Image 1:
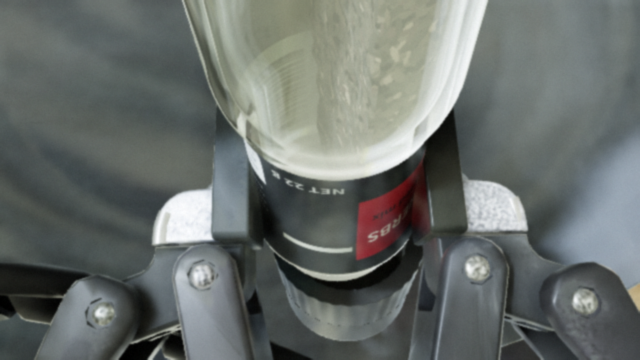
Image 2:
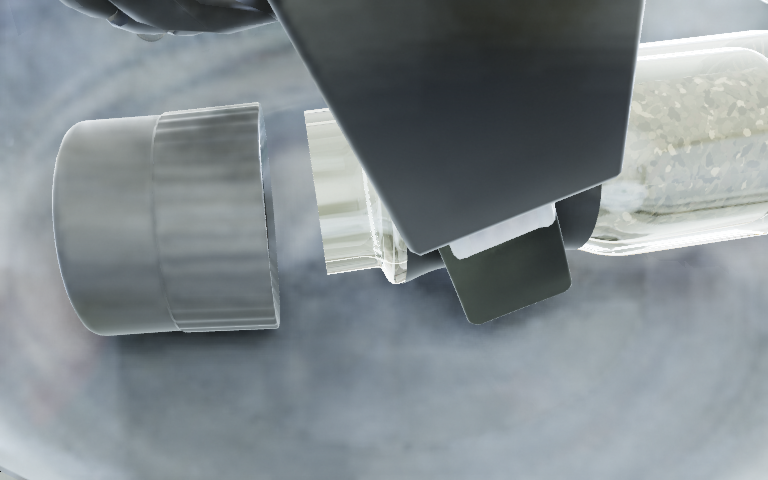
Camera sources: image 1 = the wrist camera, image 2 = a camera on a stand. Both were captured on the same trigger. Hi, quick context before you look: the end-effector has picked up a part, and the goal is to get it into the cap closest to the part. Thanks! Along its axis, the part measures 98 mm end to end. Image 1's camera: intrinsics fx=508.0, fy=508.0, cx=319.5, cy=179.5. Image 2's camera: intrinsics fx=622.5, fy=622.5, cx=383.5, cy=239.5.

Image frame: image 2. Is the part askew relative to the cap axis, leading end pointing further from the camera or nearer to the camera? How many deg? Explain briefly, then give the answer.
If it were straight, the part would be seen about 92° from end-on
It's seen about 90° from end-on
Its back end leans 92 - 90 = 2° nearer to the camera, so its leading end points further from the camera
Final answer: 2 deg further
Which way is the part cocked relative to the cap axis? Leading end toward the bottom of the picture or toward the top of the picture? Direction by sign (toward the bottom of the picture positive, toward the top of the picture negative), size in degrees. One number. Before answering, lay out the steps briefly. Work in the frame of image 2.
Leading end at [315, 193]
50 mm back along its center line: [553, 162]
If it were straight, that would be at [551, 177]
The difference has a component of 15.1 px toward the top of the picture
At about 4.75 px/mm, that's 15.1 / 4.75 = 3.2 mm
Its back end leans asin(3.2 / 50) = 4° that way, so its leading end points toward the bottom of the picture
Final answer: 4
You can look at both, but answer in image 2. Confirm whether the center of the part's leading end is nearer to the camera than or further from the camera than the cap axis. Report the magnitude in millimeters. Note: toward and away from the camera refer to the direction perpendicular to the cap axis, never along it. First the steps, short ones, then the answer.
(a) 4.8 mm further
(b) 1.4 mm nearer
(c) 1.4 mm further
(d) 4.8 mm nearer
Image 2: leading end at [315, 193], cap at [269, 215]
Image 1: leading end at [336, 223], cap at [347, 233]
Let g be the gap along the axis, d the offset away from image 2's camera, and s the offset downward in image 2
s ≈ -3.7 mm
In image 2 it looks 9.4 mm out along the axis: 1.0 g + 0.04 d = 9.4
In image 1 it looks -3.1 mm across the axis (right is positive): -0.87 d + 0.5 s = -3.1
Solving: g = 9.3 mm, d = 1.4 mm
Final answer: c
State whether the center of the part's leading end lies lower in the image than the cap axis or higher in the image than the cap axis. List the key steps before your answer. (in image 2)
Leading end at [315, 193], cap at [269, 215]
Gap along the axis ≈ 9.4 mm
Pushed straight in, it lands at [268, 196]
Its miss has a component of 18.7 px toward the top of the picture
Scale that way ≈ 5.03 px/mm
Offset = 18.7 / 5.03 = 3.7 mm
Final answer: Higher
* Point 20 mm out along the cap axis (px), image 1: [348, 193]
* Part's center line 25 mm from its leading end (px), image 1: [336, 172]
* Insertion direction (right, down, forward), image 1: [0.02, 0.60, 0.80]
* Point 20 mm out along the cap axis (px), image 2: [369, 208]
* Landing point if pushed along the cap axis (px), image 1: [336, 240]
